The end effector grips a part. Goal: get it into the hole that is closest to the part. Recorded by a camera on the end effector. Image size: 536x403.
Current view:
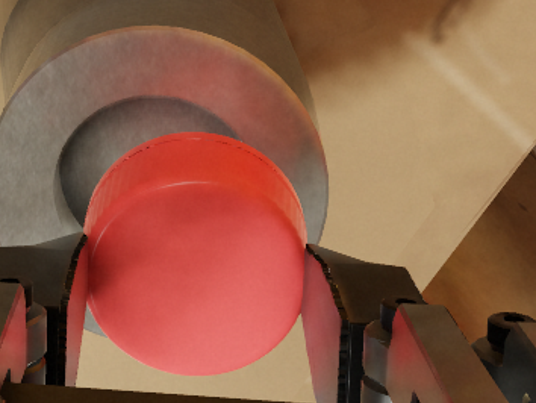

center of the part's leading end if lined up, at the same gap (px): (147, 256)
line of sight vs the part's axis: 28°
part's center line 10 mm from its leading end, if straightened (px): (193, 256)
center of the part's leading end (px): (194, 232)
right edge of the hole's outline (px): (257, 201)

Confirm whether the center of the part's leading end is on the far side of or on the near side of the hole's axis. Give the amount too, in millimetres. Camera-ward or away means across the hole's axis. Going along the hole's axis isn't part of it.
5.7 mm to the near side

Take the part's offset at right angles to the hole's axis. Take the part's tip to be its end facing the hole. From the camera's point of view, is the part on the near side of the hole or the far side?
The near side.
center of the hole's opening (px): (154, 191)
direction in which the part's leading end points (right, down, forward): [0.08, -0.28, 0.96]
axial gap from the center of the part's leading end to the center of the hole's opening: 29.6 mm
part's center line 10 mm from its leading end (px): (194, 259)
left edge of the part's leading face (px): (85, 222)

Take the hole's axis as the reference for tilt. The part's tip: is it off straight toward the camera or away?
Toward, by 3°.

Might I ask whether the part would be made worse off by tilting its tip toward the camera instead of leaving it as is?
Yes
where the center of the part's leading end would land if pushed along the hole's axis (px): (197, 169)
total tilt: 3°
